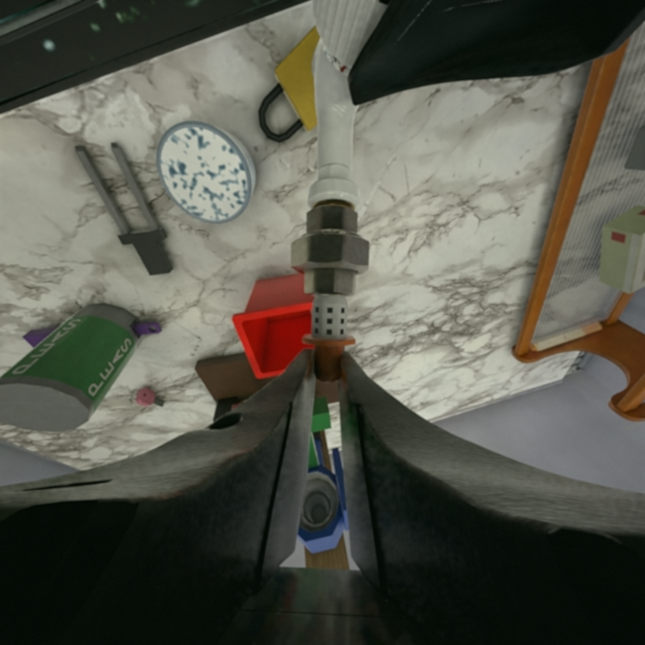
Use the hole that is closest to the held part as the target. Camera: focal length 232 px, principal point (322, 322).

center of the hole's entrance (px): (330, 295)
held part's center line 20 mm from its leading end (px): (328, 335)
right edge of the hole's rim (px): (347, 295)
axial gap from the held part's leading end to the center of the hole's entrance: 1 mm
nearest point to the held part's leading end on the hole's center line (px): (330, 296)
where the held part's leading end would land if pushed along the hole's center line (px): (330, 294)
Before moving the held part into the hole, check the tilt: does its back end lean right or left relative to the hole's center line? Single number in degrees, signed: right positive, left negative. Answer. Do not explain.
-0.5
